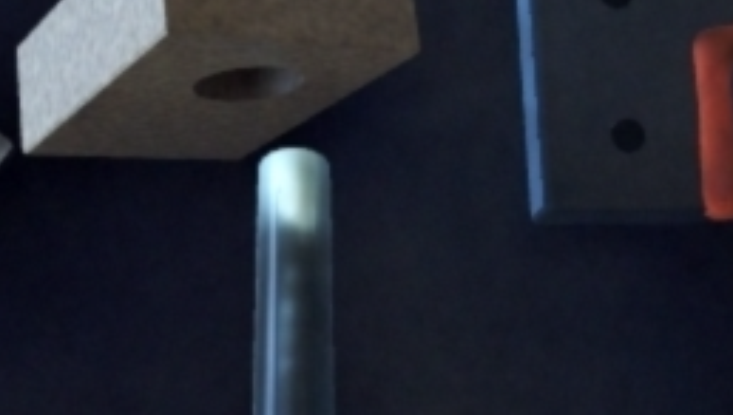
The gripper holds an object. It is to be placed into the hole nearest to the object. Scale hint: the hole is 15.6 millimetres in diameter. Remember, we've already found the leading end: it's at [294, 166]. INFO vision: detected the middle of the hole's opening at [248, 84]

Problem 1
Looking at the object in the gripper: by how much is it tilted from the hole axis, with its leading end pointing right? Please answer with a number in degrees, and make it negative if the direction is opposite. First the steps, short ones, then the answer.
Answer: Leading end at [294, 166]
30 mm back along its center line: [293, 360]
If it were straight, that would be at [317, 381]
The difference has a component of 22.1 px left
At about 7.65 px/mm, that's 22.1 / 7.65 = 2.9 mm
Its tail end leans asin(2.9 / 30) = 6° that way, so its leading end points right
So: 6

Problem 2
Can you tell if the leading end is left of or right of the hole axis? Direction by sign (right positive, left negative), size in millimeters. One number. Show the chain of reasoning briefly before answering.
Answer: Leading end at [294, 166], hole at [248, 84]
Gap along the axis ≈ 12.0 mm
Pushed straight in, it lands at [285, 85]
Its miss has a component of 36.7 px right
Scale that way ≈ 7.06 px/mm
Offset = 36.7 / 7.06 = 5.2 mm
So: 5.2

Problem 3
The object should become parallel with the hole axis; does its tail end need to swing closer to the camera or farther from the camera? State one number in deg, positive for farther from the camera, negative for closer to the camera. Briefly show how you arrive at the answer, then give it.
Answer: If it were straight, the object would be seen about 76° from end-on
It's seen about 55° from end-on
Its tail end leans 76 - 55 = 21° closer to the camera, so its leading end points farther from the camera
So: 21

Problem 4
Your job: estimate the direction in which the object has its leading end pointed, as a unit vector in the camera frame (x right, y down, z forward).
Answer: [-0.04, -0.80, 0.59]

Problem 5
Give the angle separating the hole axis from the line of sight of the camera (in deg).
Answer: 73°

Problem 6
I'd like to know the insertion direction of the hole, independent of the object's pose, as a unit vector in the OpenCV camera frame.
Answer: [-0.13, -0.96, 0.26]
